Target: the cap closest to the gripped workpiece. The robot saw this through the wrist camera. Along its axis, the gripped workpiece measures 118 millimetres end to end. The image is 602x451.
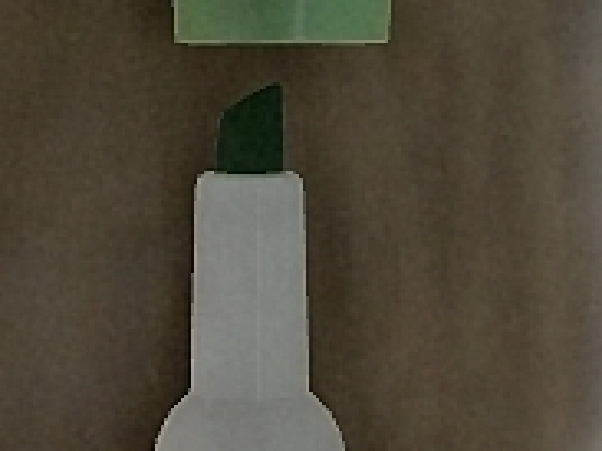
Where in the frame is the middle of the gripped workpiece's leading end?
[260, 83]

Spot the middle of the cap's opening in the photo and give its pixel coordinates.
[281, 42]

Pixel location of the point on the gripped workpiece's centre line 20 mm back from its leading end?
[260, 352]

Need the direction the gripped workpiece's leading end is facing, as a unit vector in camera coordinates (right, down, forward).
[-0.01, -0.97, -0.25]

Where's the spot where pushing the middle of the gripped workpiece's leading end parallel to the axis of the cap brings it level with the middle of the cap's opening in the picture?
[260, 42]

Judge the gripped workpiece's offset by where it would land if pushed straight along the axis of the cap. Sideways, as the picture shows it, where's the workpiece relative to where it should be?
Too far left

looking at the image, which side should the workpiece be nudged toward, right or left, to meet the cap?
right
